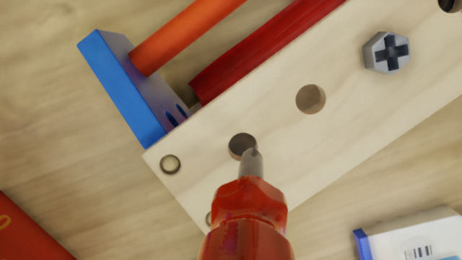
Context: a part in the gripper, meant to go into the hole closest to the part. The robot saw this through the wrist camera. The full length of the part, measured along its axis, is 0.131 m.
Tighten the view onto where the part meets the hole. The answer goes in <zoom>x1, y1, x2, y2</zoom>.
<zoom>190, 110, 290, 210</zoom>
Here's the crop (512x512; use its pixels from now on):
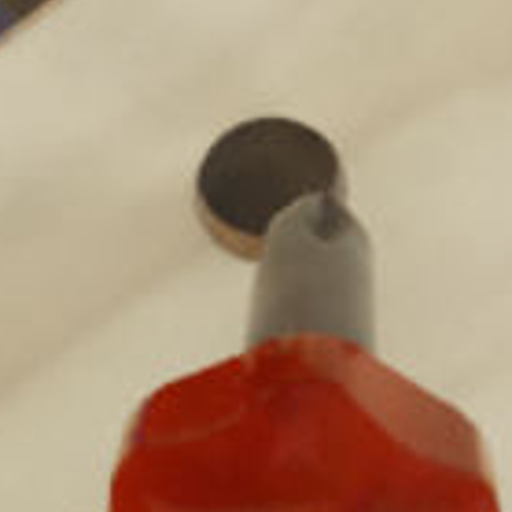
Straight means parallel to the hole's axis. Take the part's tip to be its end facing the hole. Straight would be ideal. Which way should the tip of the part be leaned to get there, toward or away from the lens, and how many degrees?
Away from the lens, 3°
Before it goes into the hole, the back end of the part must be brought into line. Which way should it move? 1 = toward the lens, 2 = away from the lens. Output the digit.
1
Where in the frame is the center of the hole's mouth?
(271, 191)
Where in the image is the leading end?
(318, 212)
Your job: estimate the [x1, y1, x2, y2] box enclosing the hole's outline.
[196, 118, 346, 263]
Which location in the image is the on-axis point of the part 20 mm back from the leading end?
(313, 299)
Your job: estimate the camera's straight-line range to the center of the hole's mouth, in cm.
17.3 cm
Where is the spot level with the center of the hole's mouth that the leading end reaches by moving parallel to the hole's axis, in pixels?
(310, 187)
